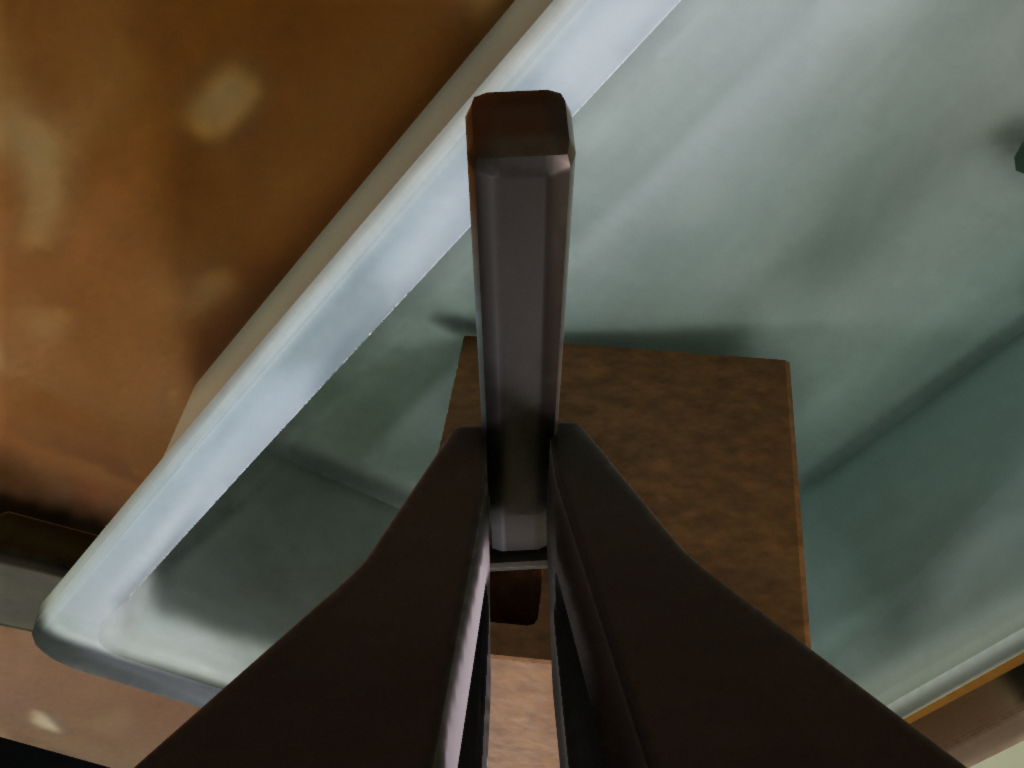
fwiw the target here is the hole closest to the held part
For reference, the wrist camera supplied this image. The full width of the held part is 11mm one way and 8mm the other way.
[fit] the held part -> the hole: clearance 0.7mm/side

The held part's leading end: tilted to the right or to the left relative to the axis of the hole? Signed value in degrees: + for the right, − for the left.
0.3
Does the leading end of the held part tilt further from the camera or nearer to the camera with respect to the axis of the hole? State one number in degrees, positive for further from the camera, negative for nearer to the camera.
15.7
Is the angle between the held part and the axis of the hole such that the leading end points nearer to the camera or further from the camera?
Further
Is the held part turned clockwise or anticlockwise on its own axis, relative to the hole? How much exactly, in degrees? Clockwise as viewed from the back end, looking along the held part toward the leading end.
10.0° anticlockwise
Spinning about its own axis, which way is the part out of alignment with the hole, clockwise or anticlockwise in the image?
It's out anticlockwise.
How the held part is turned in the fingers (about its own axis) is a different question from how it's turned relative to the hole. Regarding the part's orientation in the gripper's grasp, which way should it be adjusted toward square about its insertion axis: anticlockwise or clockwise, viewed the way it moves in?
Clockwise
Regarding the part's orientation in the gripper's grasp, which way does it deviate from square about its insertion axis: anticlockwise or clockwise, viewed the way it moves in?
Anticlockwise
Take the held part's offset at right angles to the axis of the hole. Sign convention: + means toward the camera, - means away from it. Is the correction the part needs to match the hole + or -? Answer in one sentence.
The correction is -.
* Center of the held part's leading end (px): (505, 540)
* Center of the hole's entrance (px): (491, 589)
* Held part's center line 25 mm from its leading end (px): (503, 439)
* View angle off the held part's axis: 22.5°
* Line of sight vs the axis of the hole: 35.8°
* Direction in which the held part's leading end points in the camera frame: [0.00, 0.50, 0.86]
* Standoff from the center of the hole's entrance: 14.3 mm
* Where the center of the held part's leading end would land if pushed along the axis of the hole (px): (506, 613)
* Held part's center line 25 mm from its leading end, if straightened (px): (503, 383)
